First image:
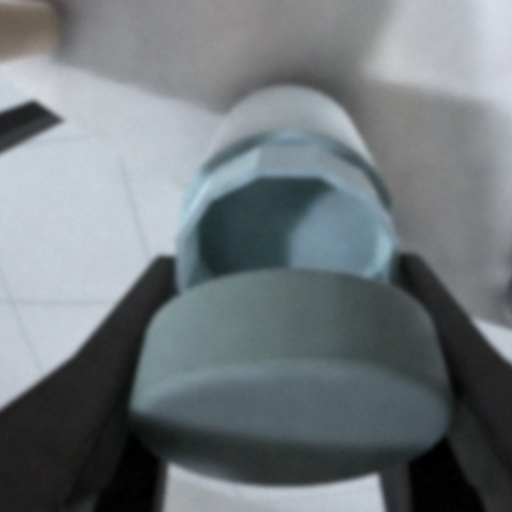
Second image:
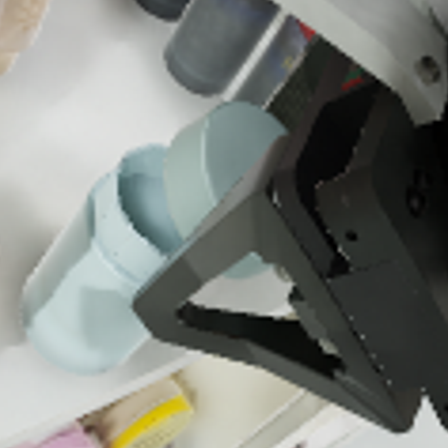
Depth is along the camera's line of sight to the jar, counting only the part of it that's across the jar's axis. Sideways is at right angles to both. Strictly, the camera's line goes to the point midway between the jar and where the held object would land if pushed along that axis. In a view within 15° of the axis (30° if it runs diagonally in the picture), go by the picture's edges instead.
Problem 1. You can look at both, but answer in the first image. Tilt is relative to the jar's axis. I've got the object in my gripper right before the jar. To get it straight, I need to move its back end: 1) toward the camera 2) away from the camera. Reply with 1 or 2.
1
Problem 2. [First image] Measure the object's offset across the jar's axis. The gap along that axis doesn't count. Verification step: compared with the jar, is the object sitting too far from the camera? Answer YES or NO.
YES
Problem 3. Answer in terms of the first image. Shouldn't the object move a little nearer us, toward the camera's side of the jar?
Yes
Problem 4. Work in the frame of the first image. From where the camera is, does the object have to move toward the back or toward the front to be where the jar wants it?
front
